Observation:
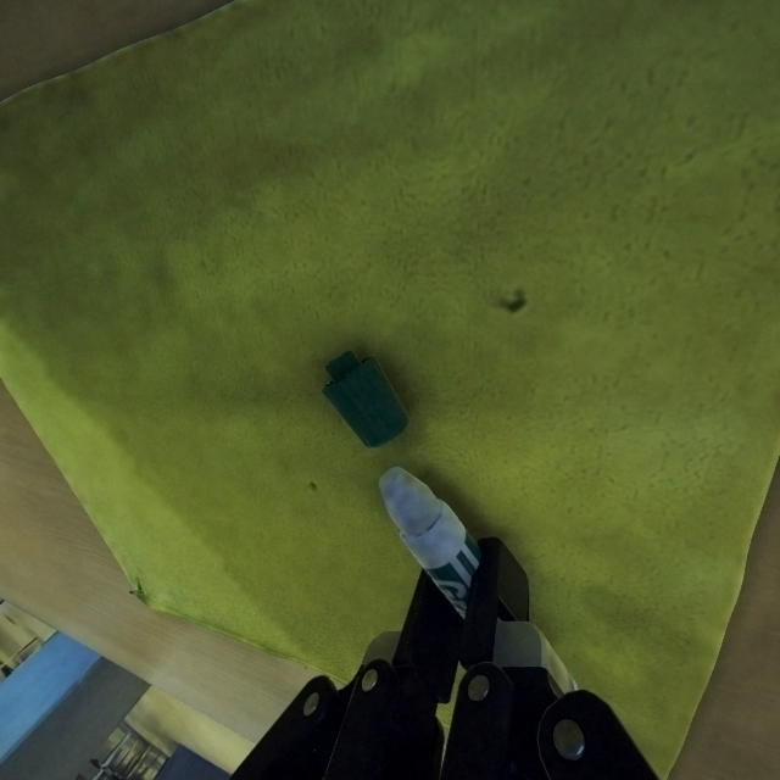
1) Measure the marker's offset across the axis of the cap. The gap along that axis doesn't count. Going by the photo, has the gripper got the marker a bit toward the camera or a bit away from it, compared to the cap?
A bit toward the camera, 8.0 mm.

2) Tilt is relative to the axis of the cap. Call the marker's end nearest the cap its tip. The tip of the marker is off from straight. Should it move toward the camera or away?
away

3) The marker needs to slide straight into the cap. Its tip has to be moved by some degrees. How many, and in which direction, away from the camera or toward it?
3.0 degrees, away from the camera.

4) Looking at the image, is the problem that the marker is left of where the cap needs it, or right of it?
It's left of it.

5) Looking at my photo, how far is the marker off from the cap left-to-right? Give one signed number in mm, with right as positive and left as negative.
-7.1 mm

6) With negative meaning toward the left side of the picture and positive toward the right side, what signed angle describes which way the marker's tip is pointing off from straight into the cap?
-1.9°

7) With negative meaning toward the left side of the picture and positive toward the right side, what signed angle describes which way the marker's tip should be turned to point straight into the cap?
+1.9°
